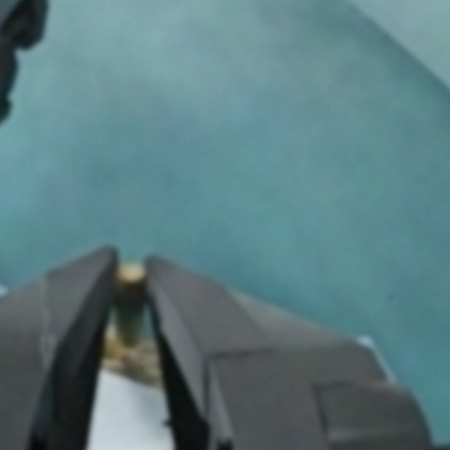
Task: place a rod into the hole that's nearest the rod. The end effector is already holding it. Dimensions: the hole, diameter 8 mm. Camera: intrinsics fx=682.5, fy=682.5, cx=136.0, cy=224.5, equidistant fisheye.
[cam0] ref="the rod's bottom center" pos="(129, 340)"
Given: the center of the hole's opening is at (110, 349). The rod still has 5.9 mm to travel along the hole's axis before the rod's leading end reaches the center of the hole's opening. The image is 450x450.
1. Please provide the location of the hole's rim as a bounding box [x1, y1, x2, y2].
[94, 337, 125, 361]

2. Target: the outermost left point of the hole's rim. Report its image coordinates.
(94, 348)

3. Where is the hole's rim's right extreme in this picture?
(125, 349)

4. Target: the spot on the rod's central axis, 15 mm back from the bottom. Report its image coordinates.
(130, 300)

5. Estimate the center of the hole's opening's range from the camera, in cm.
18.2 cm

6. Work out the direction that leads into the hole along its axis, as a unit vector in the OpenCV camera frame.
[-0.04, 0.77, 0.64]

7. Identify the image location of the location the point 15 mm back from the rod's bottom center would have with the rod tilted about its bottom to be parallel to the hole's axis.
(131, 300)

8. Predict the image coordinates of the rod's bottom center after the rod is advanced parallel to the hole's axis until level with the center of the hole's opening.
(128, 354)

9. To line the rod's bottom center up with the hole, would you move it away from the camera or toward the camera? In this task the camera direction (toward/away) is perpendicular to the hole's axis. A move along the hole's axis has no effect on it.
away

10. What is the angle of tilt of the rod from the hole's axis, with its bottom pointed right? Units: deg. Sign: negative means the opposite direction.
+1

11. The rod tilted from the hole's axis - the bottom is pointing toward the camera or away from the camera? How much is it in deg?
0 degrees

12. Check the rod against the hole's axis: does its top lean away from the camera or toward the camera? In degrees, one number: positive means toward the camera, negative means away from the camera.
0
